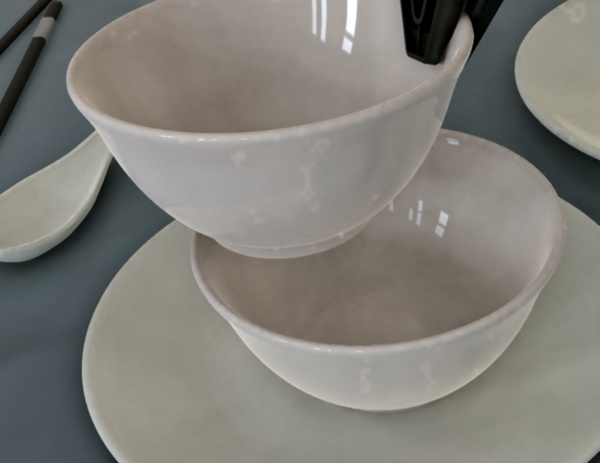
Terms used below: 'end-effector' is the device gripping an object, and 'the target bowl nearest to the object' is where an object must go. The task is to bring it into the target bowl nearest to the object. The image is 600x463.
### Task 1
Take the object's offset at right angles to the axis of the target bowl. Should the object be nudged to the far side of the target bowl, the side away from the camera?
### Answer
No
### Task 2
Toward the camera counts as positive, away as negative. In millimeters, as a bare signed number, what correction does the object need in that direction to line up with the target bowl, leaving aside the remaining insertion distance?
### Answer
3.7
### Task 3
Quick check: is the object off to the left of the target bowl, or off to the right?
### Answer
It's off to the left.
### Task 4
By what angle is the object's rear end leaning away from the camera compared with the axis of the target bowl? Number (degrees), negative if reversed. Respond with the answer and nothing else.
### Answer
5
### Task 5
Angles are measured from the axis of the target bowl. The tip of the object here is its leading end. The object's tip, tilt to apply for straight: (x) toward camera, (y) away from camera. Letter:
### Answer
y
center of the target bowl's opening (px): [374, 223]
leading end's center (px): [290, 212]
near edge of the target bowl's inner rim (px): [395, 343]
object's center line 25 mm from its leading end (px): [280, 138]
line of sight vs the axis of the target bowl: 53°
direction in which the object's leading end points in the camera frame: [0.11, 0.84, 0.53]
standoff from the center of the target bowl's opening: 5.4 mm
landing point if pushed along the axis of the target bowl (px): [292, 226]
